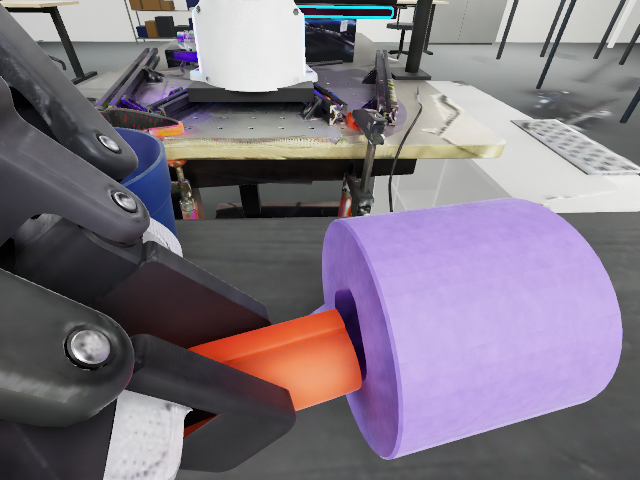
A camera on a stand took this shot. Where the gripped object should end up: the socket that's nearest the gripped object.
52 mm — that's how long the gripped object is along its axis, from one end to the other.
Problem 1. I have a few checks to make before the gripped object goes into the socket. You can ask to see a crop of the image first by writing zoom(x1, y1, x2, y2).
zoom(220, 210, 440, 430)
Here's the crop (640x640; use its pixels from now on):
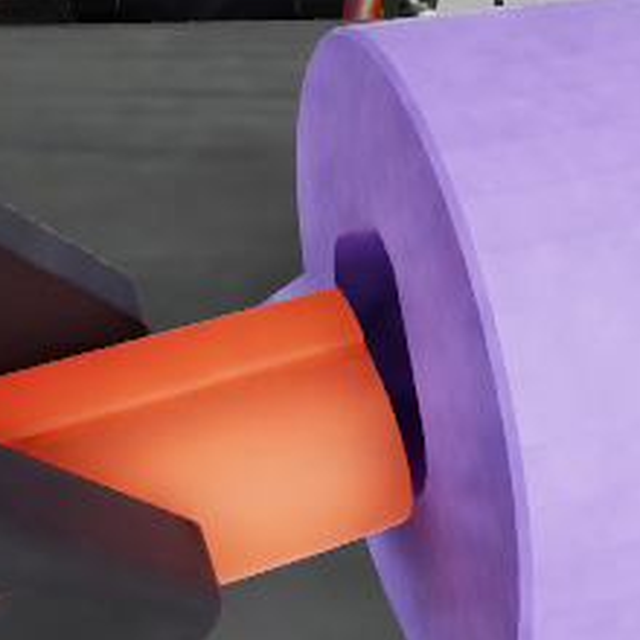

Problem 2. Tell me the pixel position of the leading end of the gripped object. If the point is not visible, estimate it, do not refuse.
(357, 391)

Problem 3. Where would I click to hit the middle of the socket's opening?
(374, 347)

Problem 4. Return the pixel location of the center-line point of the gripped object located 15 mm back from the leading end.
(194, 441)

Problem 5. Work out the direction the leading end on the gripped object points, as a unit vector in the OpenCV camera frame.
[0.94, -0.19, 0.28]

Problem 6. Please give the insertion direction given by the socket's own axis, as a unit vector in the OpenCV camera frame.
[0.97, -0.14, 0.20]

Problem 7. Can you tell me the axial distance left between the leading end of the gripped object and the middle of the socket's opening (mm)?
1.5

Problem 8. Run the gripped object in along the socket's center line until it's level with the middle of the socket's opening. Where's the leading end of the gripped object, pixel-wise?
(373, 388)

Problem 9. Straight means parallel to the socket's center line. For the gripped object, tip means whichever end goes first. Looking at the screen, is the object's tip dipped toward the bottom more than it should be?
No

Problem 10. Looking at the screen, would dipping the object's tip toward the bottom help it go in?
Yes

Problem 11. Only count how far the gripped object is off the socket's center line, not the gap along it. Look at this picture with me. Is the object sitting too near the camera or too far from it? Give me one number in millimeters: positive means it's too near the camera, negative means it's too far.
-3.4 mm

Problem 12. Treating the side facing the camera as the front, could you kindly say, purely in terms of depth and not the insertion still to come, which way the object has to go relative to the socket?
Toward the front

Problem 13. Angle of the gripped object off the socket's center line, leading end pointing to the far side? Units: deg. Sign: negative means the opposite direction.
4
